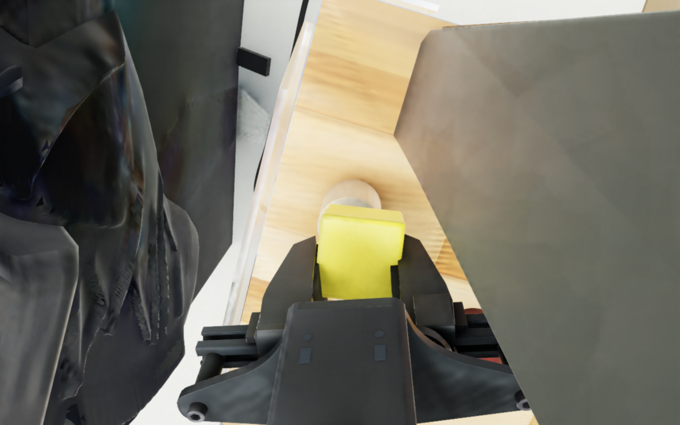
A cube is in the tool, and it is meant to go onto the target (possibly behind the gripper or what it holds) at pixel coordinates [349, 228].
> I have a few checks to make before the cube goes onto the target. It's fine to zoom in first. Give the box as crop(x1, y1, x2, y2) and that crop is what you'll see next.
crop(300, 150, 480, 330)
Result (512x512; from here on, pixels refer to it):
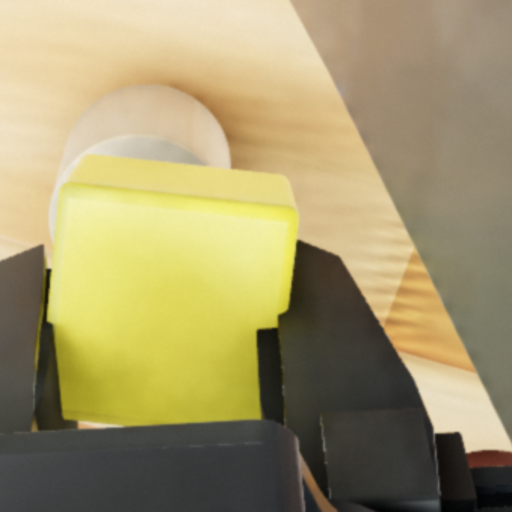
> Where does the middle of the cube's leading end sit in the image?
(174, 266)
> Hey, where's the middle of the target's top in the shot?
(140, 223)
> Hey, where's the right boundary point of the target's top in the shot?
(234, 230)
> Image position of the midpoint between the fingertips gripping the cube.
(167, 316)
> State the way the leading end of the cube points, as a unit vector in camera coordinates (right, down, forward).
[0.08, -0.15, 0.98]
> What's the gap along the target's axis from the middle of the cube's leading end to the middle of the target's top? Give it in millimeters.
20 mm
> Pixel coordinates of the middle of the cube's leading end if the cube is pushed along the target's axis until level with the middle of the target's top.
(176, 215)
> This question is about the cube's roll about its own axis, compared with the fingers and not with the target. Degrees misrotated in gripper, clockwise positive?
+10°
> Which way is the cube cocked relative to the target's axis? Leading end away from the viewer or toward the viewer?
away
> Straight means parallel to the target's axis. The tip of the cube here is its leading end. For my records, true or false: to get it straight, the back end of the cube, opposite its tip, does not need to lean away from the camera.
False
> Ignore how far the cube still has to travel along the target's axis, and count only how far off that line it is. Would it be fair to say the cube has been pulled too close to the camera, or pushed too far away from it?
pulled
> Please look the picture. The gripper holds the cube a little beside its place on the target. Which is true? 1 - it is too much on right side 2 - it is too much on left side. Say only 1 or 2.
1
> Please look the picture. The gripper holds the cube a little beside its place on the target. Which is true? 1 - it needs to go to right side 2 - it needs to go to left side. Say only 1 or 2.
2
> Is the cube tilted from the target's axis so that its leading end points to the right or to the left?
right
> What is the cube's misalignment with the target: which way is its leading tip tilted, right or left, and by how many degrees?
Right, 2 degrees
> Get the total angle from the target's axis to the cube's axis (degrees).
10 deg
